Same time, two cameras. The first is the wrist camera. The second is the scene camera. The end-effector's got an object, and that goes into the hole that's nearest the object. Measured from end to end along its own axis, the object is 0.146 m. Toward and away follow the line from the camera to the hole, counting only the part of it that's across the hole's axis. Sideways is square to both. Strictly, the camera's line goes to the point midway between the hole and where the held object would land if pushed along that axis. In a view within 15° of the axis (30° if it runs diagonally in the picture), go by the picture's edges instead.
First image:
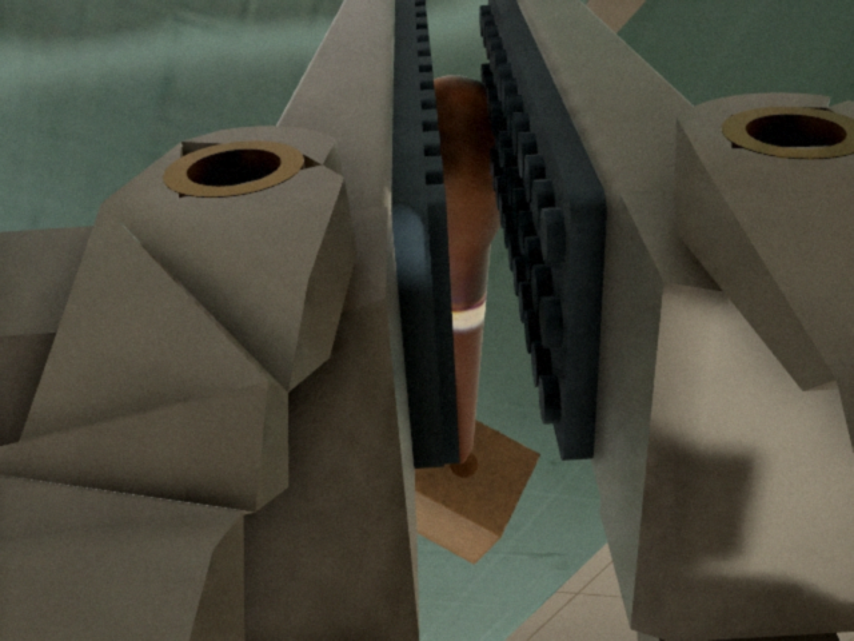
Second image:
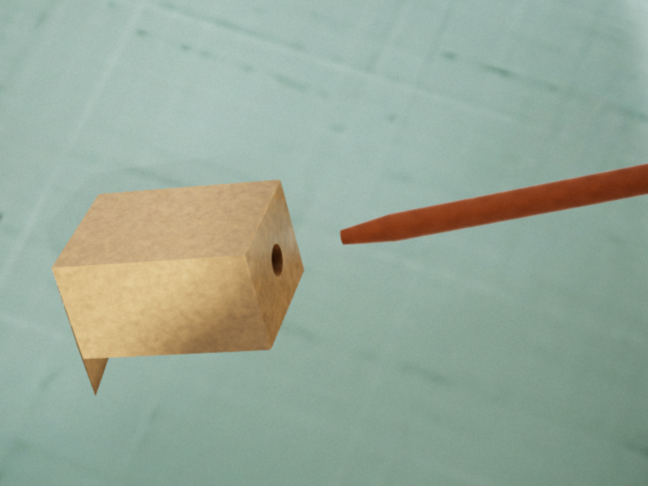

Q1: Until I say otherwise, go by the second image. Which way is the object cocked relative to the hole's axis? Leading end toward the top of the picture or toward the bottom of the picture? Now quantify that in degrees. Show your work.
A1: Leading end at (342, 237)
50 mm back along its center line: (557, 194)
If it were straight, that would be at (558, 222)
The difference has a component of 28.5 px toward the top of the picture
At about 4.52 px/mm, that's 28.5 / 4.52 = 6.3 mm
Its rear end leans asin(6.3 / 50) = 7° that way, so its leading end points toward the bottom of the picture
Final answer: 7 degrees down
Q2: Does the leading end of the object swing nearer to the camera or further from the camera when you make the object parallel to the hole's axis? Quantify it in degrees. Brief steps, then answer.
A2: If it were straight, the object would be seen about 73° from end-on
It's seen about 77° from end-on
Its rear end leans 77 - 73 = 4° further from the camera, so its leading end points nearer to the camera
Final answer: 4 degrees further
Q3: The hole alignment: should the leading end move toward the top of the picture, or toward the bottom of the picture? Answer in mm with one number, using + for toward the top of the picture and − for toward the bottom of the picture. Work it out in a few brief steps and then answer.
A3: Leading end at (342, 237), hole at (277, 260)
Gap along the axis ≈ 16.3 mm
Pushed straight in, it lands at (275, 241)
Its miss has a component of 18.3 px toward the top of the picture
Scale that way ≈ 4.31 px/mm
Offset = 18.3 / 4.31 = 4.2 mm
Final answer: -4.2
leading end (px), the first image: (459, 457)
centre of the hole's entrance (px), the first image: (463, 464)
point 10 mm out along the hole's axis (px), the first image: (469, 454)
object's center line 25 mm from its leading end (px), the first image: (458, 429)
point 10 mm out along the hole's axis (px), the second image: (318, 257)
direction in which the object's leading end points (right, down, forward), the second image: [-0.95, 0.19, 0.24]
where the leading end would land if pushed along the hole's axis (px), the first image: (451, 472)
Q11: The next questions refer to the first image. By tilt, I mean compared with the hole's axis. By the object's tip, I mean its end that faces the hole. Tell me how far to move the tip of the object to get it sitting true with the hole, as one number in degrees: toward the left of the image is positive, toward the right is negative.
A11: 7°
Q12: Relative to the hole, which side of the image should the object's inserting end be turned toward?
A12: Left
